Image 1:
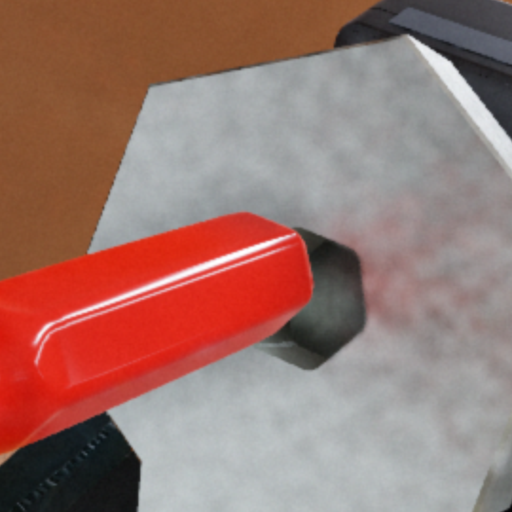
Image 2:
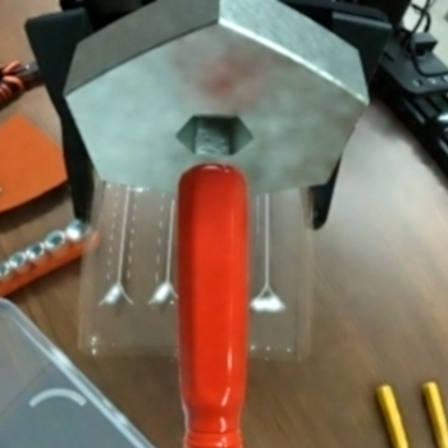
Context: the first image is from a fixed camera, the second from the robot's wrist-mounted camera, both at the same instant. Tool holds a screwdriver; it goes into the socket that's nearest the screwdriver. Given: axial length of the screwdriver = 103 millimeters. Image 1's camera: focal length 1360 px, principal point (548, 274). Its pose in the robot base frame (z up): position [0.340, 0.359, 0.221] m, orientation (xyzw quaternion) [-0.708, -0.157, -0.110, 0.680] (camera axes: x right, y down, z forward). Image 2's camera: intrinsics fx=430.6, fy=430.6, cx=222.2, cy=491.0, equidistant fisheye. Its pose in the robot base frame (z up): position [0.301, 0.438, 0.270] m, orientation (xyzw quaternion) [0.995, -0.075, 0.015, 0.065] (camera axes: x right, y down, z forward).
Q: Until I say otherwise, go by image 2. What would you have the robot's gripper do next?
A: Tilt the screwdriver's back end 12.6° to the near side, pivoting on its leading end. Move the screwdriver 3 mm to the far side. Then push it straight in.
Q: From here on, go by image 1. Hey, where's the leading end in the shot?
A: (269, 268)
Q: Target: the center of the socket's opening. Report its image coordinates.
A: (303, 298)
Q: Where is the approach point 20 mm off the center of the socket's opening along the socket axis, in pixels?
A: (212, 295)
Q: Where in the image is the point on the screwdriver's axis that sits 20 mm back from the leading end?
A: (151, 311)
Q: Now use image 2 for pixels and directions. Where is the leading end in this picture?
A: (212, 168)
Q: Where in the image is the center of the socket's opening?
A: (214, 136)
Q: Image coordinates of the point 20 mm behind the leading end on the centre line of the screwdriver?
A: (212, 275)
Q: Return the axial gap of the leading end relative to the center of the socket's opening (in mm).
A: 10
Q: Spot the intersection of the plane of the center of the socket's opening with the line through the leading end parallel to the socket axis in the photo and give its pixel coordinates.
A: (214, 127)
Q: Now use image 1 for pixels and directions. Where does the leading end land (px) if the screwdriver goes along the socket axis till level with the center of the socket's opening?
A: (311, 272)
